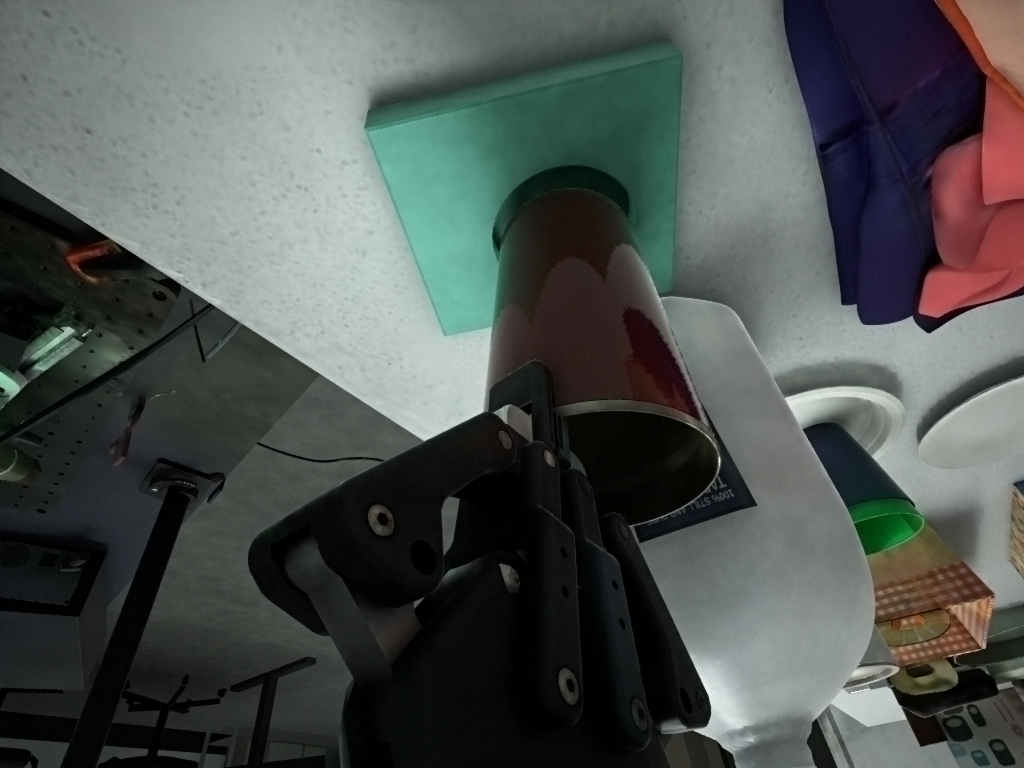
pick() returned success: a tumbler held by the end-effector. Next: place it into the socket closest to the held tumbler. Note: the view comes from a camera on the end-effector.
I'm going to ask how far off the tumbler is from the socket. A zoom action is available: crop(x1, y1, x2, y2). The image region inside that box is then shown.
crop(220, 50, 780, 610)
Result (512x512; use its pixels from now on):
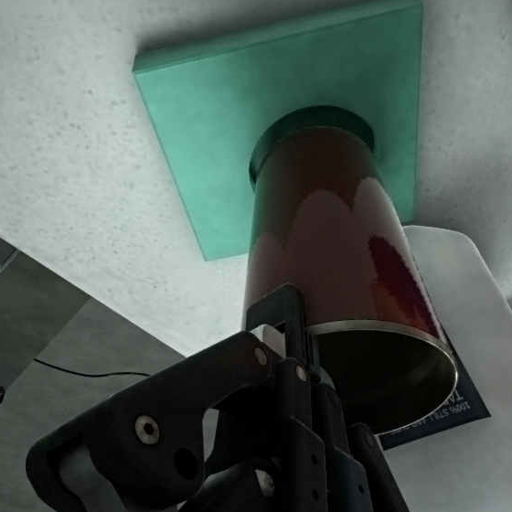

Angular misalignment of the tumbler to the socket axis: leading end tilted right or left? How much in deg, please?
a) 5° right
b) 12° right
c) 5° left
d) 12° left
a

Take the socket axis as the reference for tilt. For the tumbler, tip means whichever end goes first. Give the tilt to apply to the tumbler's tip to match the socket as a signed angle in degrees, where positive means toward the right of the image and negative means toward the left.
-5°

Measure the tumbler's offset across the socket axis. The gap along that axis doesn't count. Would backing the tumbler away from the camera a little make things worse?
Yes

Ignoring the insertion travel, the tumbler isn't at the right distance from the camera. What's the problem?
It's too far from the camera.

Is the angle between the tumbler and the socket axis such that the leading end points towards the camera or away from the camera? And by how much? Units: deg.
Towards, 1°
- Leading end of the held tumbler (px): (316, 178)
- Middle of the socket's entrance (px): (314, 169)
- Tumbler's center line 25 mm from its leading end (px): (319, 206)
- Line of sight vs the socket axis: 34°
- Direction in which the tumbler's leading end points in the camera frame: [-0.02, -0.77, 0.63]
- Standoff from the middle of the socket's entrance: 5 mm
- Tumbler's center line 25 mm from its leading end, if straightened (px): (323, 204)
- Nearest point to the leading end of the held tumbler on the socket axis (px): (316, 173)
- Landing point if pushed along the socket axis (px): (314, 174)
